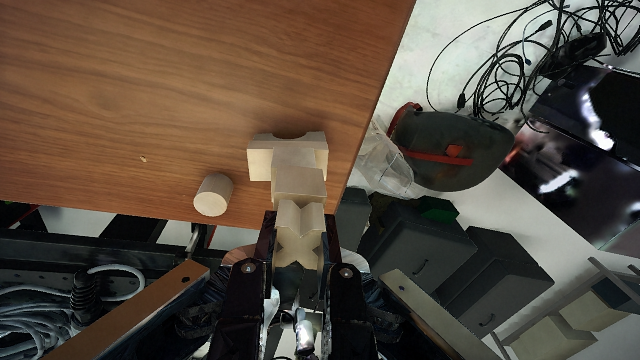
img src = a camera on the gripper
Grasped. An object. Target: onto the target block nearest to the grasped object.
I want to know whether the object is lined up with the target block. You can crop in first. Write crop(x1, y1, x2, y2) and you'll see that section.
crop(240, 140, 370, 270)
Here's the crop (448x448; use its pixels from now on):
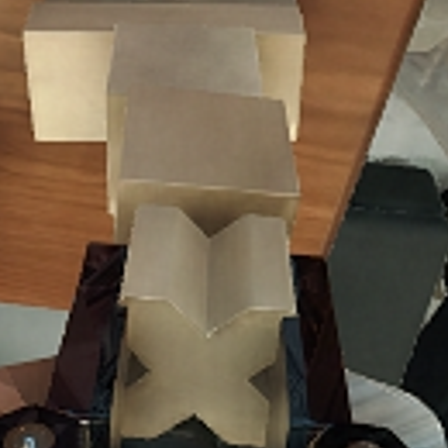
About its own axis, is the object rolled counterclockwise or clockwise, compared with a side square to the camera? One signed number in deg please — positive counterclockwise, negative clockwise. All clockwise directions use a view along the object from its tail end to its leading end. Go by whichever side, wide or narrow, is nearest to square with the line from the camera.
-4
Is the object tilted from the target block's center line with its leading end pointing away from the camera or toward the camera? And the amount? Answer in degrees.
away, 10 degrees
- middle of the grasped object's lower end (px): (203, 273)
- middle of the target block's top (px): (200, 256)
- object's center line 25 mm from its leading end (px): (199, 376)
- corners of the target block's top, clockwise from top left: (117, 179), (303, 195), (272, 323), (104, 312)
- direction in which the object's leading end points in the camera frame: [-0.05, -0.42, 0.91]
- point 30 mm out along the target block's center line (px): (203, 403)
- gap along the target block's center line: 4 mm
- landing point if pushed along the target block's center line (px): (203, 256)
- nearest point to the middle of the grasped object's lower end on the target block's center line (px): (200, 273)
